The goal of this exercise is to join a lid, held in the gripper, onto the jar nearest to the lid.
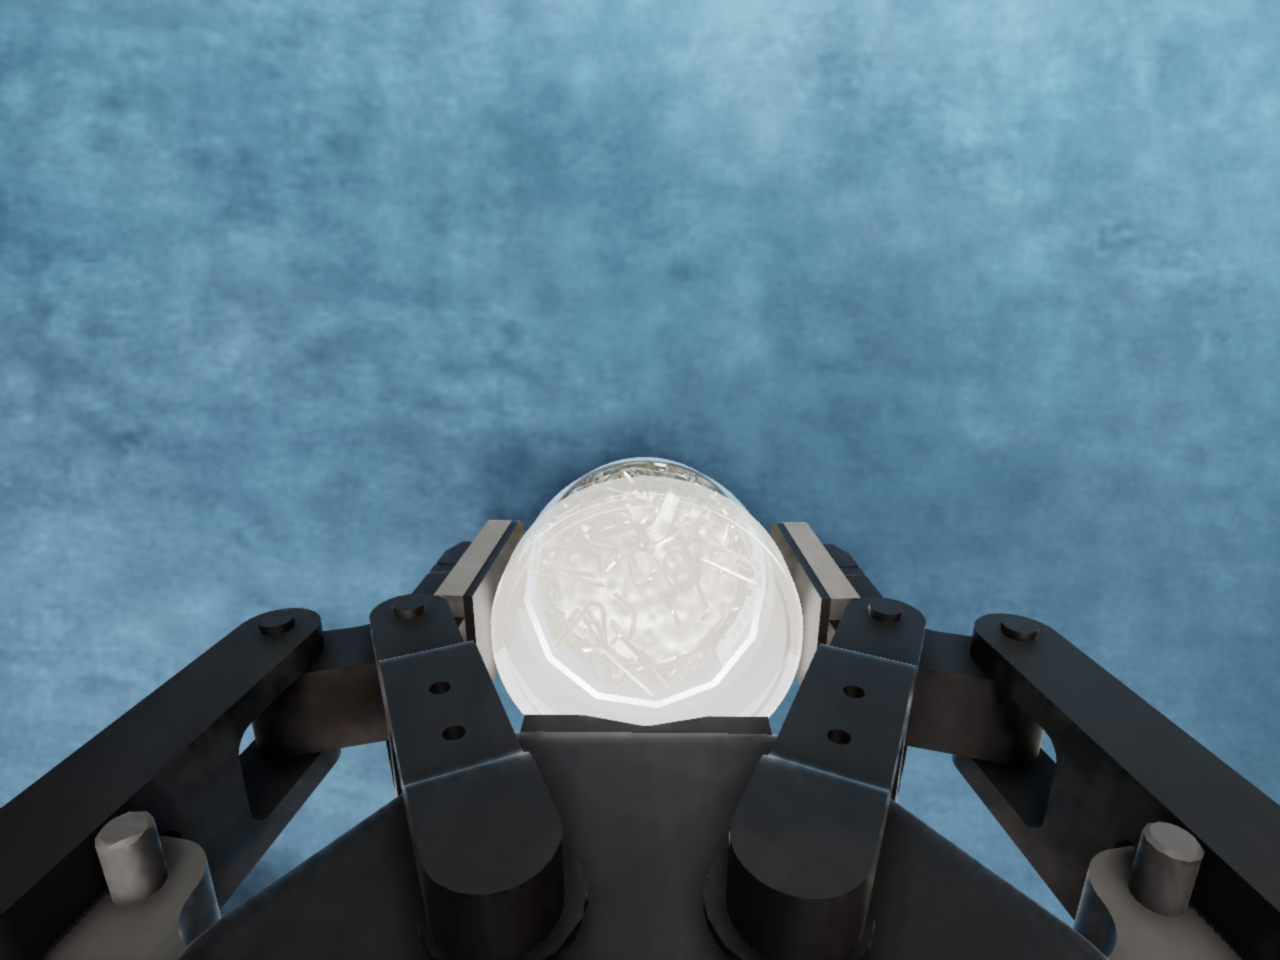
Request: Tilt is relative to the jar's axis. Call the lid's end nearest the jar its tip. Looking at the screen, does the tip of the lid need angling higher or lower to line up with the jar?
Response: Lower
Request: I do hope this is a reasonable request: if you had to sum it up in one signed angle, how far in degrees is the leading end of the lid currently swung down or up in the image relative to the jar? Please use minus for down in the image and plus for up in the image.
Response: +15°
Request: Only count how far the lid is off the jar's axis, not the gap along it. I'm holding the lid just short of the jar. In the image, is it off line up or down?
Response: down
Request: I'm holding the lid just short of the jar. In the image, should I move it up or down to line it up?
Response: up
